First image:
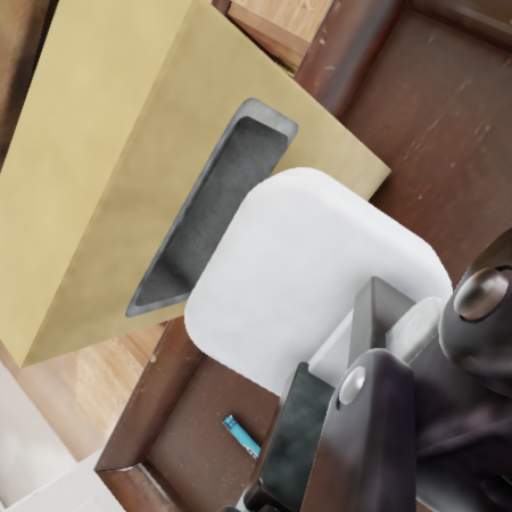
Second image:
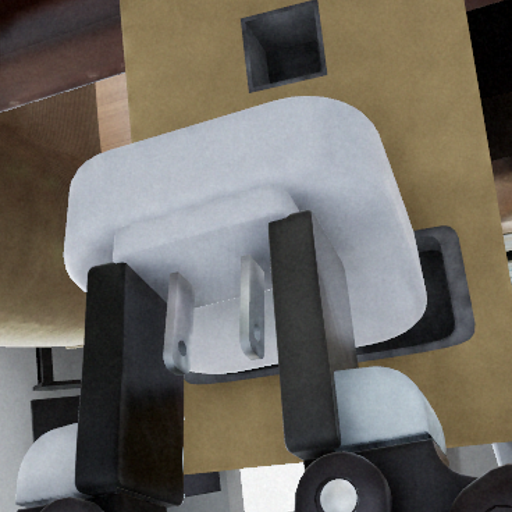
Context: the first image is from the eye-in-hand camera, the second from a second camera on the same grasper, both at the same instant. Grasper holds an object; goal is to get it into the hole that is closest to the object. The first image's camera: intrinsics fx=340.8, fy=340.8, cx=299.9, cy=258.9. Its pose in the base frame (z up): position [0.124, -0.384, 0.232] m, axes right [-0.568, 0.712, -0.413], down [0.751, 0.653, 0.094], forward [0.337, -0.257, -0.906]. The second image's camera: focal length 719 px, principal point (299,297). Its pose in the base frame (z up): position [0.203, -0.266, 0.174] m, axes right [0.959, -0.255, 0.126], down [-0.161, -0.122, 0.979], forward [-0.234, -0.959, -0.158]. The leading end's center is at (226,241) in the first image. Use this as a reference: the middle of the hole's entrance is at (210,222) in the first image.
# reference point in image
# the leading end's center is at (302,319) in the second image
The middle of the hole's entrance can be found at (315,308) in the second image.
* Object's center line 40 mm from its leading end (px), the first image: (343,319)
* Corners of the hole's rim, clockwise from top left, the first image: (241,111), (290,138), (190,293), (127,309)
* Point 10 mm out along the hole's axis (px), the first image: (232,244)
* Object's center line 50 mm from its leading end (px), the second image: (211,202)
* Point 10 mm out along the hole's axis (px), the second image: (305,303)
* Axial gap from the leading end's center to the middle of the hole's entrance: 9.9 mm
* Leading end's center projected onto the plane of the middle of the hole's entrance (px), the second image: (312,323)
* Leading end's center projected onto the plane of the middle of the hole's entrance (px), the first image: (203,219)
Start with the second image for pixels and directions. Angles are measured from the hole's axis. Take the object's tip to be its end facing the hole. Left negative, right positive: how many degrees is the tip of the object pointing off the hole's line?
5°
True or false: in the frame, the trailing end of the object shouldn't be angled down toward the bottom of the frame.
False
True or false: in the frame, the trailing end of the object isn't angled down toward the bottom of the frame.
True
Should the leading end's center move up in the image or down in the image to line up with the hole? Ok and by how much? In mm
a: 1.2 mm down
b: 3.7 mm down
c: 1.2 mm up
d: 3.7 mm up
d
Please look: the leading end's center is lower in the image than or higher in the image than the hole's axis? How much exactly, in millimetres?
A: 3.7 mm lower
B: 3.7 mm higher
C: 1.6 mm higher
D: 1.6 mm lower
A
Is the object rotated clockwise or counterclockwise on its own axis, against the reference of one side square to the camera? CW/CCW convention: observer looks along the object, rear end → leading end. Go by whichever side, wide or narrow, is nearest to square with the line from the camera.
Clockwise
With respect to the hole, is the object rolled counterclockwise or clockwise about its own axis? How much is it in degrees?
Counterclockwise, 2°
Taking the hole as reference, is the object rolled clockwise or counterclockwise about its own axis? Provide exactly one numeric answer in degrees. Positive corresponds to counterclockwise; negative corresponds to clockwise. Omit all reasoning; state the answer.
2
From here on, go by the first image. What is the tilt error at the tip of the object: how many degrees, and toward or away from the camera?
16° toward the camera
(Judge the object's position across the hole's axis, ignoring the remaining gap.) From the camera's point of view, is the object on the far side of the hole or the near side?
The near side
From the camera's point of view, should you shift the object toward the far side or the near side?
The far side
